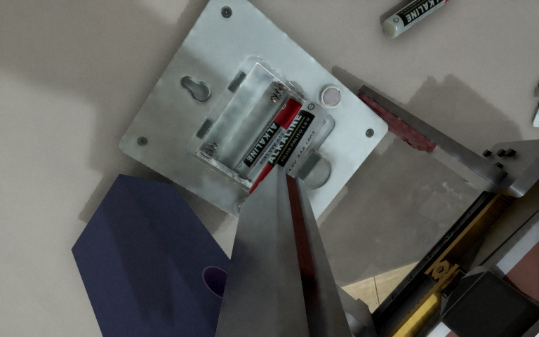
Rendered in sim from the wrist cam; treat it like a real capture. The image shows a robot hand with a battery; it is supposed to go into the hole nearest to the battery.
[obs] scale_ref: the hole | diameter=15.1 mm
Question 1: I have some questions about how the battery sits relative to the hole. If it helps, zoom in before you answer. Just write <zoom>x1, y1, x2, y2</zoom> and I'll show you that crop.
<zoom>130, 97, 370, 337</zoom>
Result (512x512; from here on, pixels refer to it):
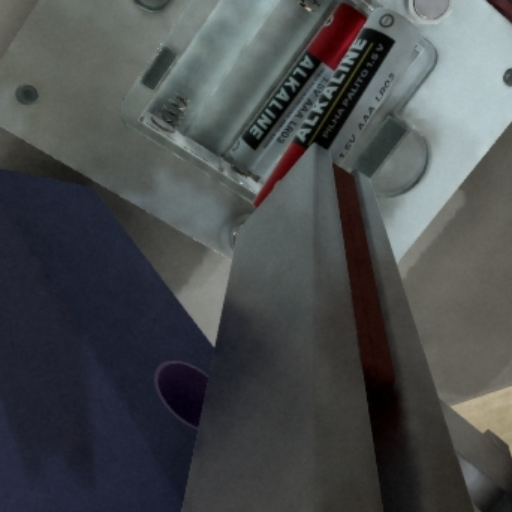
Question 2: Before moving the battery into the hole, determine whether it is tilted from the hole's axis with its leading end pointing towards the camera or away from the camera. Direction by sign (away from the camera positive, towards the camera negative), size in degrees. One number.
-12.7
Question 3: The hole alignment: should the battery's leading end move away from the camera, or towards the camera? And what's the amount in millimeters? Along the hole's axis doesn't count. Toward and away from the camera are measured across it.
Towards, 4.1 mm
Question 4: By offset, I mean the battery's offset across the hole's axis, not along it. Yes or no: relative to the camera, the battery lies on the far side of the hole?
Yes
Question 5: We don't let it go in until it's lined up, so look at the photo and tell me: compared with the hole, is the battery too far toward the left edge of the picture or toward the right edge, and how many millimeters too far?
Toward the left edge, 7.3 mm
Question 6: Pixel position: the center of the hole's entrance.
(193, 395)
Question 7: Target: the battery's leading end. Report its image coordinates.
(271, 224)
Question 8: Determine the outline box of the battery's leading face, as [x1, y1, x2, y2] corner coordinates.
[248, 210, 294, 239]
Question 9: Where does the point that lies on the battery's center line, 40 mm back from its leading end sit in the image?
(386, 41)
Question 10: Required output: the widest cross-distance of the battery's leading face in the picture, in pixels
55 px
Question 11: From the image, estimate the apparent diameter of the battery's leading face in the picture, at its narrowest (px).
3 px
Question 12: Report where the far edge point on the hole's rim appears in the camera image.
(206, 376)
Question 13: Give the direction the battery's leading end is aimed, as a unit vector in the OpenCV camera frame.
[-0.53, 0.84, -0.08]
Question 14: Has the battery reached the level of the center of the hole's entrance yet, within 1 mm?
No
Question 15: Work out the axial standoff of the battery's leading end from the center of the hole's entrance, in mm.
32.9 mm
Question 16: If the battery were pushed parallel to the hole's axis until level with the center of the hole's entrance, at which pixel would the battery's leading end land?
(170, 360)
